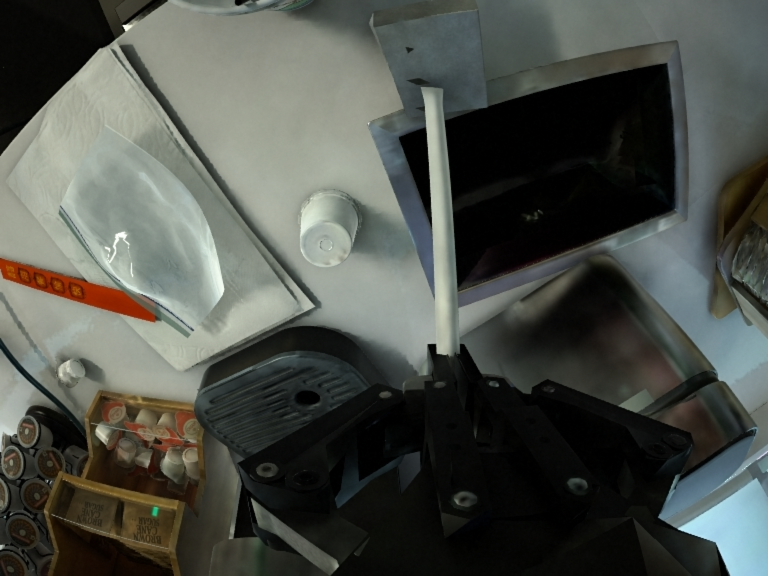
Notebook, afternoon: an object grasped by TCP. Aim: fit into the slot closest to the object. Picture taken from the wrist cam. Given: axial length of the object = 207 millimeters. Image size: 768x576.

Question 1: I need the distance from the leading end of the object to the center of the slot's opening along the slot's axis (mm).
6
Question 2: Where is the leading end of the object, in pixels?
[432, 87]
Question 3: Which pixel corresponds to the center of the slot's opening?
[418, 81]
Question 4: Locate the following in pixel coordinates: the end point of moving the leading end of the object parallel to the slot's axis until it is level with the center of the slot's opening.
[431, 80]
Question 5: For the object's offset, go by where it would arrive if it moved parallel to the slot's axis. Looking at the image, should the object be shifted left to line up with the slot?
Yes
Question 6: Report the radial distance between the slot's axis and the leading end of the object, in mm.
7
